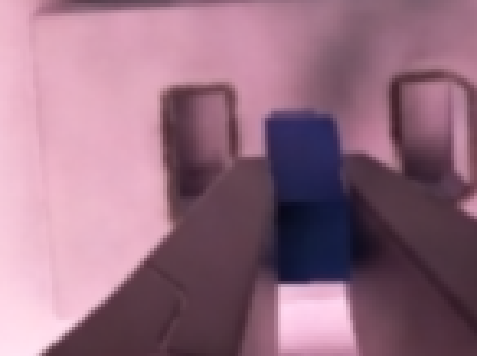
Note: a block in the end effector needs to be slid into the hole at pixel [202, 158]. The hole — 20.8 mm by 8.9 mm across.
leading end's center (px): (293, 170)
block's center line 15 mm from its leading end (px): (303, 207)
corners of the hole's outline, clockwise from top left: (169, 95), (226, 91), (234, 220), (178, 224)
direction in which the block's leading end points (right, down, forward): [0.00, -0.07, 1.00]
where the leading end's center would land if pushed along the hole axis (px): (288, 153)

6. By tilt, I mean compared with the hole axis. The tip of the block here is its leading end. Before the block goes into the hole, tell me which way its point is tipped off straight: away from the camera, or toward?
Away

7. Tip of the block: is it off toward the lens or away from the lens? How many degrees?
Away from the lens, 3°

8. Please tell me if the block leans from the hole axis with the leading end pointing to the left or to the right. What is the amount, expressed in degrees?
1° right

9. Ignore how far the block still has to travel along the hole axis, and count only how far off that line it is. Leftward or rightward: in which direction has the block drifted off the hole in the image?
Rightward

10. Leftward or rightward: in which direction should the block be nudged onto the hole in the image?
Leftward

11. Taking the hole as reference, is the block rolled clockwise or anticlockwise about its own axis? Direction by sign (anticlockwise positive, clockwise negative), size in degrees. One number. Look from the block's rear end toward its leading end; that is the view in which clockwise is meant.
-2

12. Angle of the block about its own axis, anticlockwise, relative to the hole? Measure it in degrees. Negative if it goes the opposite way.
-2
